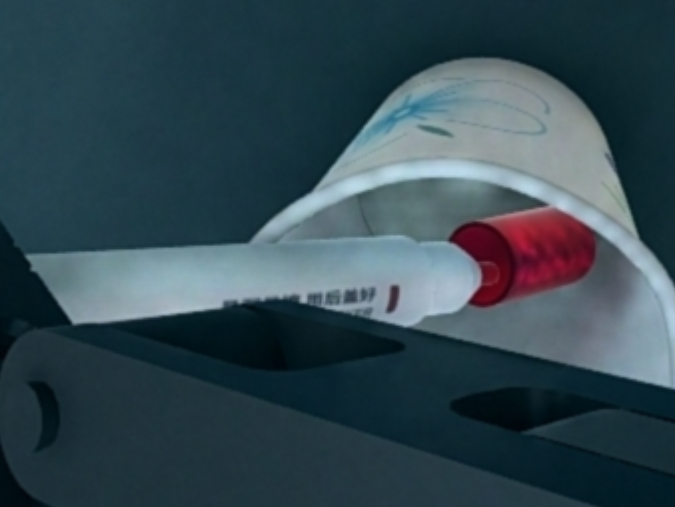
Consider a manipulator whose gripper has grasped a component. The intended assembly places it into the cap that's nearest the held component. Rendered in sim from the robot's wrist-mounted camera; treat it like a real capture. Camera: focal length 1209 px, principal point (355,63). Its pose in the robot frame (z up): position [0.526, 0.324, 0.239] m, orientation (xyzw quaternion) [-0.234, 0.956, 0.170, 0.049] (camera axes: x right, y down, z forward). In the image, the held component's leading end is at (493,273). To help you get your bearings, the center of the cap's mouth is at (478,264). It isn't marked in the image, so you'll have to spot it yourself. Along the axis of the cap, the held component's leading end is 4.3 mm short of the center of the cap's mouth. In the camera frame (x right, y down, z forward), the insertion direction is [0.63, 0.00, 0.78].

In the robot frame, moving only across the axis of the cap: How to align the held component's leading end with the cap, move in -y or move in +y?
+y
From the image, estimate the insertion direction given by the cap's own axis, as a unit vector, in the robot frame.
[-0.54, 0.00, -0.84]
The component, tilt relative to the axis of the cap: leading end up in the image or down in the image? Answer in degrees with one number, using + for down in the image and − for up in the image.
5.8
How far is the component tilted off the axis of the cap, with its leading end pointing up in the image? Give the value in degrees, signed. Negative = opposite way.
-5.8
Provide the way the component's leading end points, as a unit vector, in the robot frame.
[-0.64, 0.00, -0.76]
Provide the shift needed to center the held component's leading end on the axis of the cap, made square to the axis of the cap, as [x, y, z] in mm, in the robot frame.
[4.4, 3.1, -2.8]
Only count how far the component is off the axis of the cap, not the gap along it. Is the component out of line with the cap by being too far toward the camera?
Yes
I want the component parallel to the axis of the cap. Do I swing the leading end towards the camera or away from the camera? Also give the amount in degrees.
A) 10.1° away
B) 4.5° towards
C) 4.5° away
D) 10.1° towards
C
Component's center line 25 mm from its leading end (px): (397,281)
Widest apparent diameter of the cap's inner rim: 76 px
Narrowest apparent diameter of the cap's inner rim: 62 px
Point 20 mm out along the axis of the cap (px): (413,280)
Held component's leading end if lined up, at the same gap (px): (464,267)
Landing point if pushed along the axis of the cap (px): (506,269)
